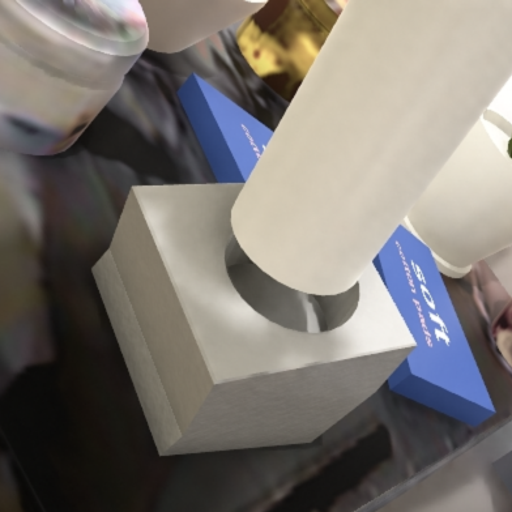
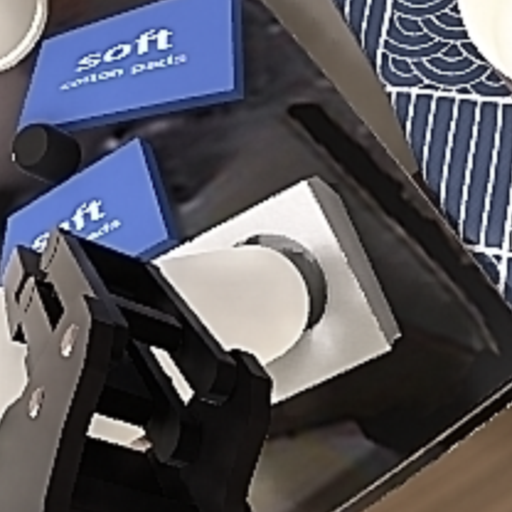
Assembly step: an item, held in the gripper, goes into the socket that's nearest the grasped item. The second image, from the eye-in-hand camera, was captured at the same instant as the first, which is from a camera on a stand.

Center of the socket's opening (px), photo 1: [294, 272]
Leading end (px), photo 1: [297, 239]
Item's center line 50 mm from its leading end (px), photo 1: [384, 107]
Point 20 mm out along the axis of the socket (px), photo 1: [321, 229]
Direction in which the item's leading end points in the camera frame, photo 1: [-0.49, 0.62, 0.61]
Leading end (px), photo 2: [252, 303]
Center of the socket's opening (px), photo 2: [269, 292]
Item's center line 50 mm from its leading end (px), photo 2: [203, 321]
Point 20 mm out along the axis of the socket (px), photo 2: [257, 301]
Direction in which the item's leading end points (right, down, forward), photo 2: [0.37, -0.10, 0.92]
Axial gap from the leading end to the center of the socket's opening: 9 mm
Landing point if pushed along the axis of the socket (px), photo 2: [257, 299]
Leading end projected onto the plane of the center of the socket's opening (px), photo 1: [286, 258]
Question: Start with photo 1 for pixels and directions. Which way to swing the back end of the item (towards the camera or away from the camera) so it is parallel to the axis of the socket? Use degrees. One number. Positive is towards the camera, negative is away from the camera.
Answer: 6
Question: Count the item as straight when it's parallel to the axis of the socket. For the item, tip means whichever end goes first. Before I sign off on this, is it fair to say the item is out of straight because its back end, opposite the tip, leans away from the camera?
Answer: Yes
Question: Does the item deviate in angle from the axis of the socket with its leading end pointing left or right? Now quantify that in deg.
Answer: Left, 1°
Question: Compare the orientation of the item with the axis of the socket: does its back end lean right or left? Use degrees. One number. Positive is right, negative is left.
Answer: 1
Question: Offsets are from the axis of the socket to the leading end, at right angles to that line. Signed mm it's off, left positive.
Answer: 4 mm
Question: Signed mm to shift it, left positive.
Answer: -4 mm
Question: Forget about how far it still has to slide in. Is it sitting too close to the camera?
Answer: No
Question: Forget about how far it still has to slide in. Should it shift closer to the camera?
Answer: Yes
